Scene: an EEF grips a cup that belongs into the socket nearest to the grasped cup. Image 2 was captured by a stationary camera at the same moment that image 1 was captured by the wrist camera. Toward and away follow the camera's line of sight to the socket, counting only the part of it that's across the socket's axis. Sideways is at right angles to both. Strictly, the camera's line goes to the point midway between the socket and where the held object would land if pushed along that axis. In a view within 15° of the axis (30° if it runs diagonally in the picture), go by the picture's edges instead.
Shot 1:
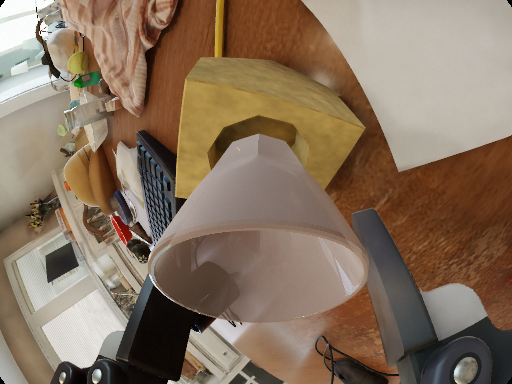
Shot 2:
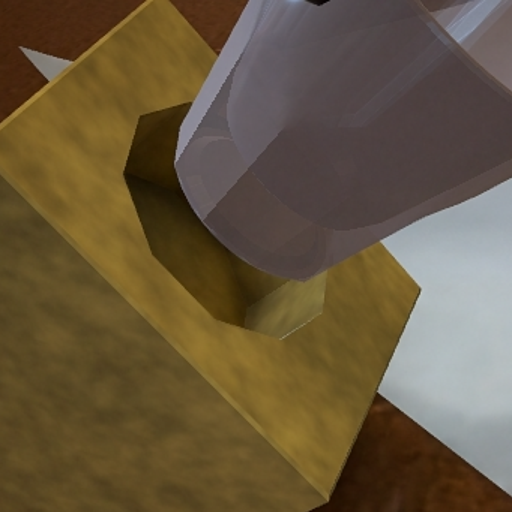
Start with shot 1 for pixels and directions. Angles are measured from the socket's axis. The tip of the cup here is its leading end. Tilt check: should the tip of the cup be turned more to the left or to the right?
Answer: left
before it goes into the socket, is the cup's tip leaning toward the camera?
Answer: no
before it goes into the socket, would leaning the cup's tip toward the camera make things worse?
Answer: no
